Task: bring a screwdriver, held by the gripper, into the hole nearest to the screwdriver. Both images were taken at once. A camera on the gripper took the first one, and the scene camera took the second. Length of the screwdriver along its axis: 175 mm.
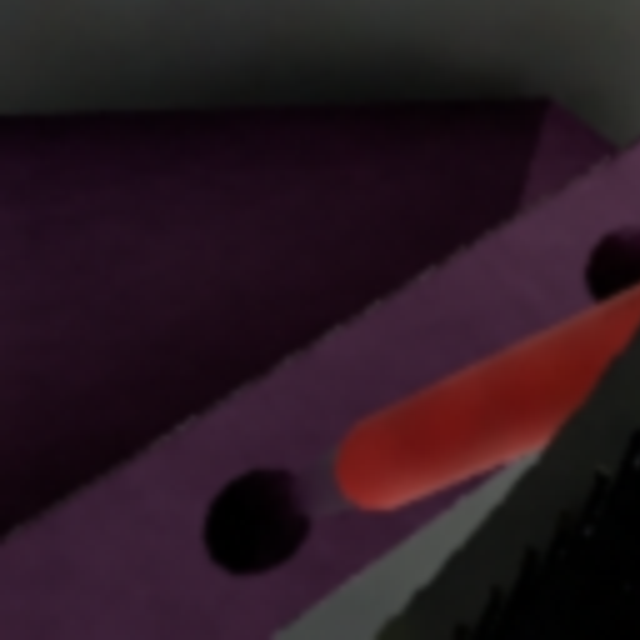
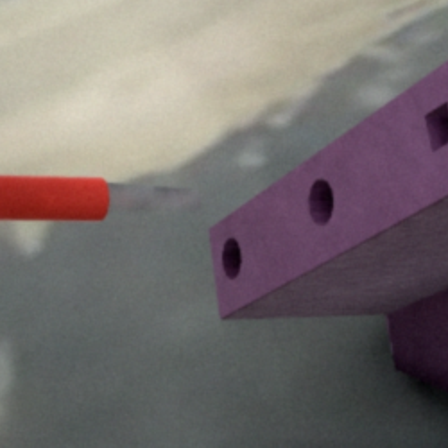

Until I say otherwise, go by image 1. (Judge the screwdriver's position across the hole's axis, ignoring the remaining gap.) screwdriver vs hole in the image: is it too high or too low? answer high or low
low

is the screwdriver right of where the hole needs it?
no

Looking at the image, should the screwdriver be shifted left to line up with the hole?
No
